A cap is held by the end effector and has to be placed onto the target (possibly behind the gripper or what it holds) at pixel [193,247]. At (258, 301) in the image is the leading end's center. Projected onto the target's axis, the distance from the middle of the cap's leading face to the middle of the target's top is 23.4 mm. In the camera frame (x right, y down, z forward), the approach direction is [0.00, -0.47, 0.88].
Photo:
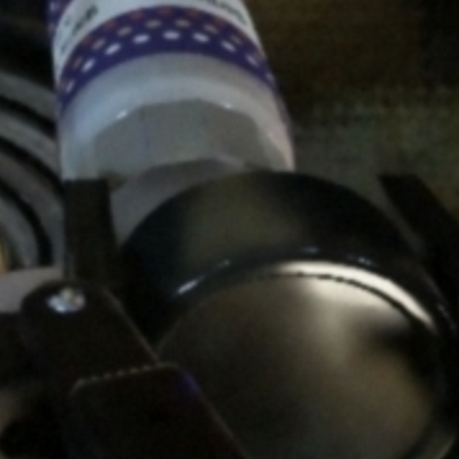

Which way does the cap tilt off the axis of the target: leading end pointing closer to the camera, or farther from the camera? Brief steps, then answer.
If it were straight, the cap would be seen about 43° from end-on
It's seen about 37° from end-on
Its tail end leans 43 - 37 = 6° closer to the camera, so its leading end points farther from the camera
Answer: Farther
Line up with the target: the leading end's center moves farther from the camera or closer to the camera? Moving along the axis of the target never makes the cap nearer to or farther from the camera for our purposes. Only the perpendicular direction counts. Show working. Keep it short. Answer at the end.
Leading end at (258, 301), target at (193, 247)
Gap along the axis ≈ 23.4 mm
Pushed straight on, it lands at (230, 205)
Its miss has a component of 32.8 px closer to the camera
Scale that way ≈ 4.76 px/mm
Offset = 32.8 / 4.76 = 6.9 mm
Answer: Farther
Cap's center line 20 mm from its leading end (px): (289, 394)
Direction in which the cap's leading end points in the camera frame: [0.01, -0.38, 0.93]
